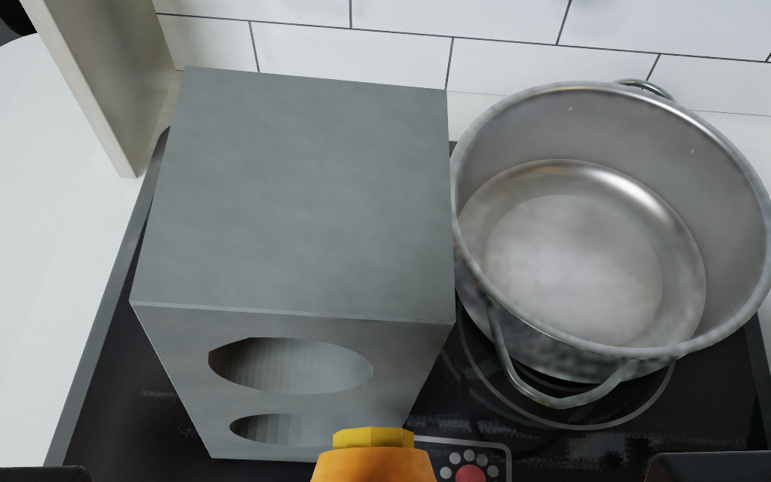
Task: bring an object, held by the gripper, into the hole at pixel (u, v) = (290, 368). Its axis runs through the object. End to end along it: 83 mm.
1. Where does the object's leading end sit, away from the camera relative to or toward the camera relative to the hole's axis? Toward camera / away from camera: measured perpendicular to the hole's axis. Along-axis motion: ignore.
away
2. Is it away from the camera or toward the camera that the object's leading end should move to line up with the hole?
toward
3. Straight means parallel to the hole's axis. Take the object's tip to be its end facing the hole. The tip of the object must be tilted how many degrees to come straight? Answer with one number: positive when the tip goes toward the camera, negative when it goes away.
-5°
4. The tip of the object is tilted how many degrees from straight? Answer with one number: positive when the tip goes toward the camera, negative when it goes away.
+5°
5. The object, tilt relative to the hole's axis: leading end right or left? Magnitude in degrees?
left, 2°
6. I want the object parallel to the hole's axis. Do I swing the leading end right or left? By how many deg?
right, 2°
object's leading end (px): [373, 432]
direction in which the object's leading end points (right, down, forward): [0.00, -0.90, 0.43]
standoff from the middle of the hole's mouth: 12.8 mm
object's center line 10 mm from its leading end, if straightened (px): [372, 477]
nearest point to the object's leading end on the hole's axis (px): [285, 423]
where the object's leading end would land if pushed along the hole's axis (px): [374, 379]
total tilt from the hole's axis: 5°
